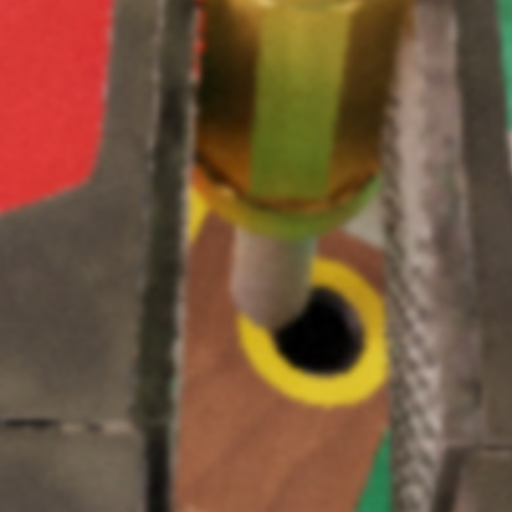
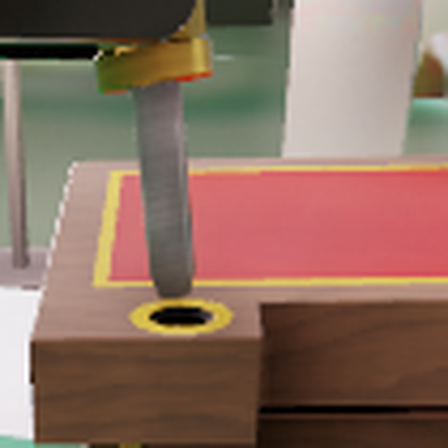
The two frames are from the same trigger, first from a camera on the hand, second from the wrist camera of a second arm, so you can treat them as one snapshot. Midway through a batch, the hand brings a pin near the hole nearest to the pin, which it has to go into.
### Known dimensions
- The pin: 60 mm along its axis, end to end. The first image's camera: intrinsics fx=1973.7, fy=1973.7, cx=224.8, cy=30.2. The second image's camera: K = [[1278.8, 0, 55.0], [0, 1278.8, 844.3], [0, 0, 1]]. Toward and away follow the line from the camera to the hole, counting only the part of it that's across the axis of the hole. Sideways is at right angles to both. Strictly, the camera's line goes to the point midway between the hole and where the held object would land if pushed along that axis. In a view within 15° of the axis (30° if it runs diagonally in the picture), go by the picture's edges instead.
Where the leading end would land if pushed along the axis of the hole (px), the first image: [265, 313]
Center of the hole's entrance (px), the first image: [317, 329]
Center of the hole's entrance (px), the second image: [181, 316]
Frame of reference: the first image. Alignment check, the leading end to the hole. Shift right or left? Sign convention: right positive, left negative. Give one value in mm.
4.2
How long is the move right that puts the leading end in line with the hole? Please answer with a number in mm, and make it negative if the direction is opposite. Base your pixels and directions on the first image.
4.2
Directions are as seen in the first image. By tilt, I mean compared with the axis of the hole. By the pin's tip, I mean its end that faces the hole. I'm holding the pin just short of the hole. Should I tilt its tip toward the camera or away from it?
Toward the camera.
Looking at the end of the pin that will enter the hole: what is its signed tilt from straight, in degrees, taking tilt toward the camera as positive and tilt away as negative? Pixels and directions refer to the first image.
-9°
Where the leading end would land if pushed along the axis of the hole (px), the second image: [174, 305]
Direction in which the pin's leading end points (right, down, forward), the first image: [-0.03, 0.56, 0.83]
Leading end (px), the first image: [268, 307]
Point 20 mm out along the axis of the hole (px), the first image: [401, 201]
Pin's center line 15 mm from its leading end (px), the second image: [163, 168]
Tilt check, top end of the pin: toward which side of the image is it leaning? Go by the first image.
Left
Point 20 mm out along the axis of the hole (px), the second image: [186, 142]
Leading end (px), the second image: [174, 297]
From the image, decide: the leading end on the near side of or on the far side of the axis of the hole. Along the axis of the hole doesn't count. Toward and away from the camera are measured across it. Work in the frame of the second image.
Far side
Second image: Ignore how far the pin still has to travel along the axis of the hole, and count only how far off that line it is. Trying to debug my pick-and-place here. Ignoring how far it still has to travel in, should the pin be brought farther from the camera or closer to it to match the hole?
Closer
